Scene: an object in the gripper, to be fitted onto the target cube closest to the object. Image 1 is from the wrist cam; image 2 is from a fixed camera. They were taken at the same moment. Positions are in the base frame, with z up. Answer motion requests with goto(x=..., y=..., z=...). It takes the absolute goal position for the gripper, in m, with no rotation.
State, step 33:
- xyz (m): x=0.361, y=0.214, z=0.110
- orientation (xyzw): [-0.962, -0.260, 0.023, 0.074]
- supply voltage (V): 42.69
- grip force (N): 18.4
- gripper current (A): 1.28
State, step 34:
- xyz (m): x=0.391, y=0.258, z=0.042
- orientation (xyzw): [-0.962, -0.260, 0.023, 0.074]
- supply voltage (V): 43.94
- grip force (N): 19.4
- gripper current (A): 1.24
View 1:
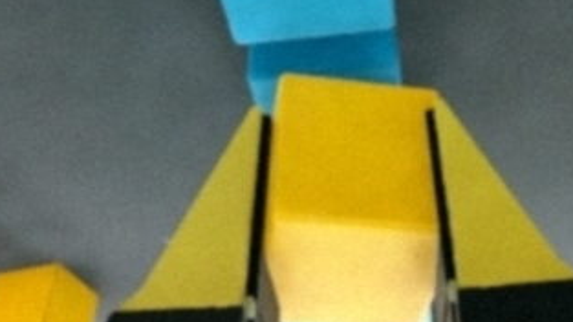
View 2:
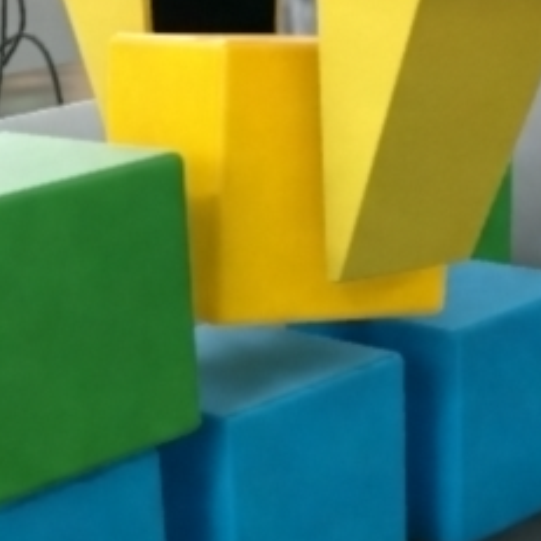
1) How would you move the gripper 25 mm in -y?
goto(x=0.391, y=0.233, z=0.042)

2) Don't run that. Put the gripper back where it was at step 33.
goto(x=0.361, y=0.214, z=0.110)

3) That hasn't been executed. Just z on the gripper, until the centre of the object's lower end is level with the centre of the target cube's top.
goto(x=0.391, y=0.258, z=0.035)

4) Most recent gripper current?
1.24 A
